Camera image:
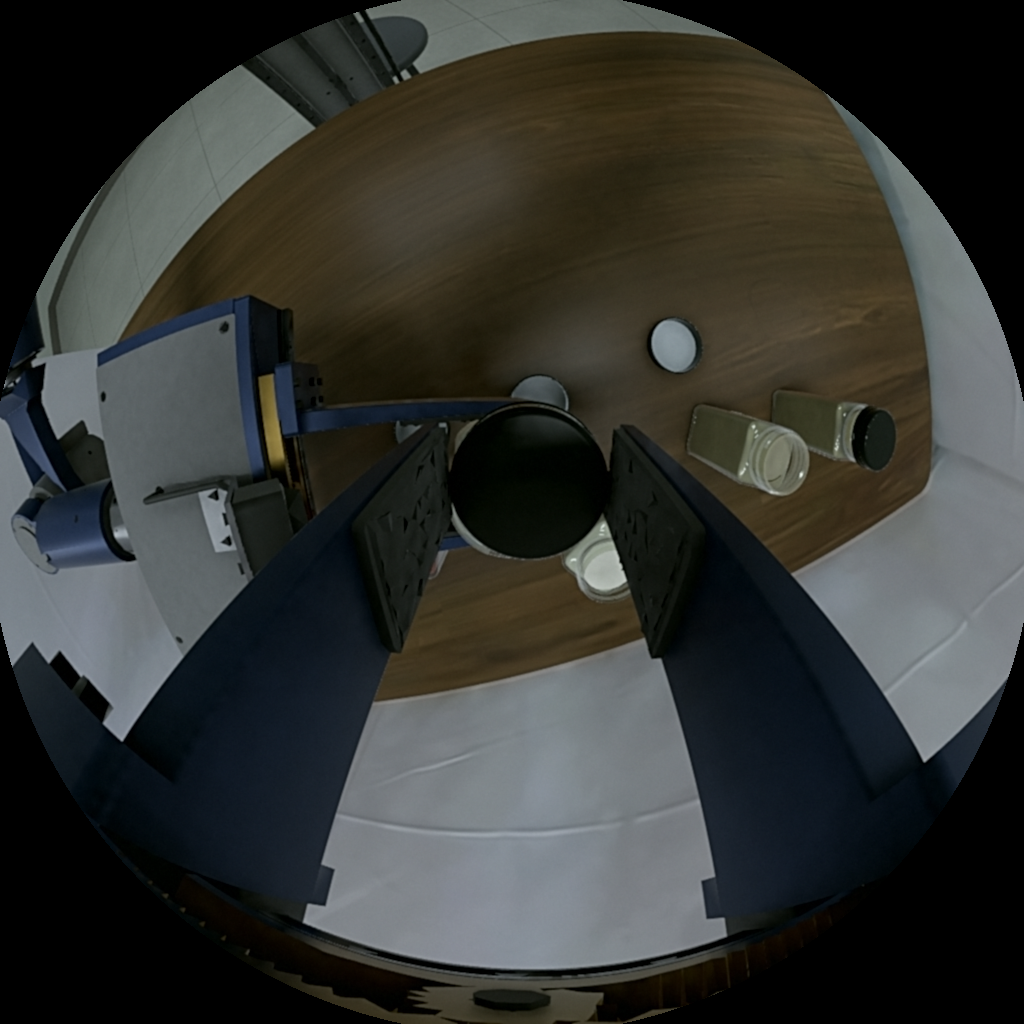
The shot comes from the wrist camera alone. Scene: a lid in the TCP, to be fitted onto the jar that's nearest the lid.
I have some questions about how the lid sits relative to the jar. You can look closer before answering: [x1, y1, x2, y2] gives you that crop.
[330, 230, 680, 580]
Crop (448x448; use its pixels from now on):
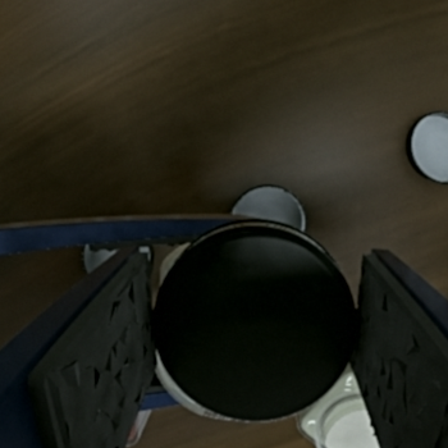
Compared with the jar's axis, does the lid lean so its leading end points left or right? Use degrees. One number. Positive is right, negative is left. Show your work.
Leading end at [255, 314]
10 mm back along its center line: [254, 327]
If it were straight, that would be at [255, 328]
The difference has a component of 0.4 px left
At about 5.12 px/mm, that's 0.4 / 5.12 = 0.1 mm
Its rear end leans asin(0.1 / 10) = 1° that way, so its leading end points right
=> 1
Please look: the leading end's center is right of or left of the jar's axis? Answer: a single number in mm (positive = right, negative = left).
5.1
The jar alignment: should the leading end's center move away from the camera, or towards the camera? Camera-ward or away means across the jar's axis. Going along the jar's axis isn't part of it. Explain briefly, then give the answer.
Leading end at [255, 314], jar at [227, 352]
Gap along the axis ≈ 2.9 mm
Pushed straight on, it lands at [255, 311]
Its miss has a component of 44.6 px towards the camera
Scale that way ≈ 4.22 px/mm
Offset = 44.6 / 4.22 = 10.6 mm
=> away
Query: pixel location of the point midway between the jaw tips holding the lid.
[254, 310]
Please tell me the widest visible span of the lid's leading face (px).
189
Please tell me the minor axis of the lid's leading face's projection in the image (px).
182
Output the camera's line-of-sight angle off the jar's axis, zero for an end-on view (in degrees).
21
